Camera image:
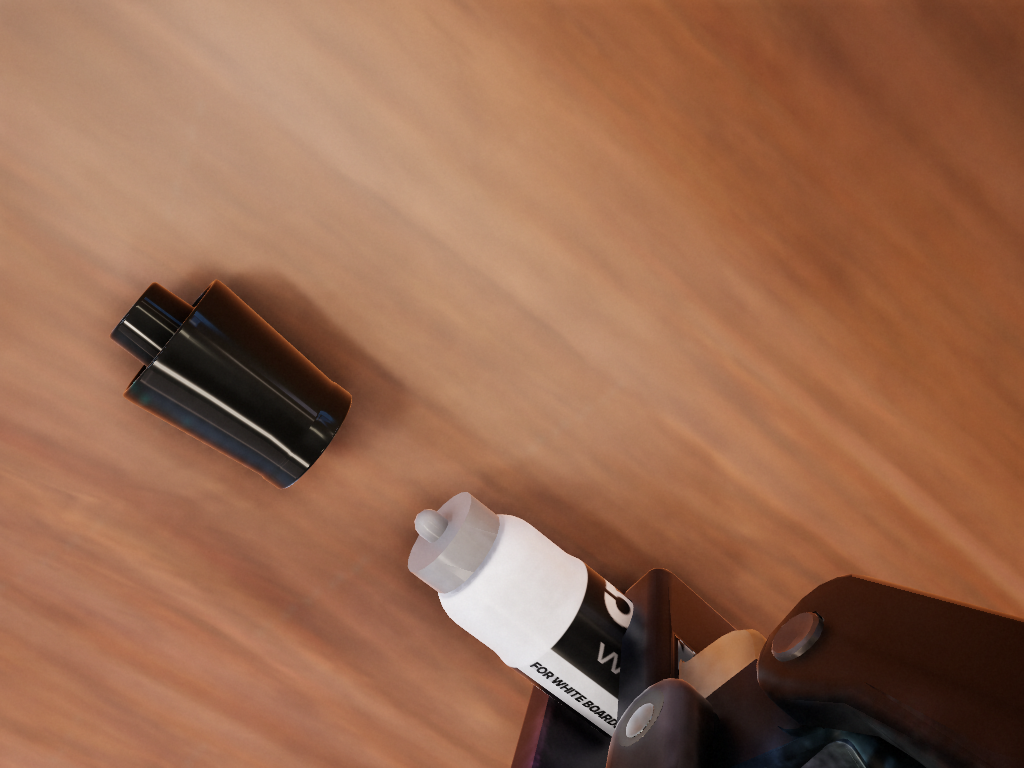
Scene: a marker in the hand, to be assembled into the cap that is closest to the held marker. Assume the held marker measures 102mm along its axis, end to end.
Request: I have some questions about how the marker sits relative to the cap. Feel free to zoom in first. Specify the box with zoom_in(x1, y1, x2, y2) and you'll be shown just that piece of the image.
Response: zoom_in(180, 290, 640, 750)
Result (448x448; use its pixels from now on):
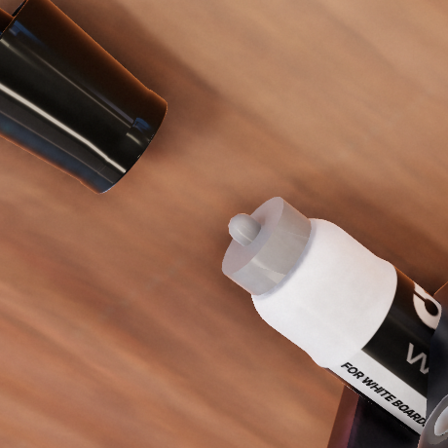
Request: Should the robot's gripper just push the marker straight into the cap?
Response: No. Swing the marker's tail end 3° away from the viewer, pivoting on its leading end. Move the marker 6.6 mm away from the viewer. Then slide it straight in.
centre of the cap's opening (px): (132, 147)
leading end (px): (231, 219)
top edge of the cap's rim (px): (163, 105)
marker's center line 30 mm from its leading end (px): (389, 339)
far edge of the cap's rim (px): (123, 141)
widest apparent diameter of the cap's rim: 104 px
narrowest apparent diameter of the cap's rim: 22 px
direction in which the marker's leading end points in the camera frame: [-0.73, -0.62, -0.28]
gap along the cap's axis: 15.4 mm
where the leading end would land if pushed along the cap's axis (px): (141, 153)
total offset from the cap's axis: 6.6 mm
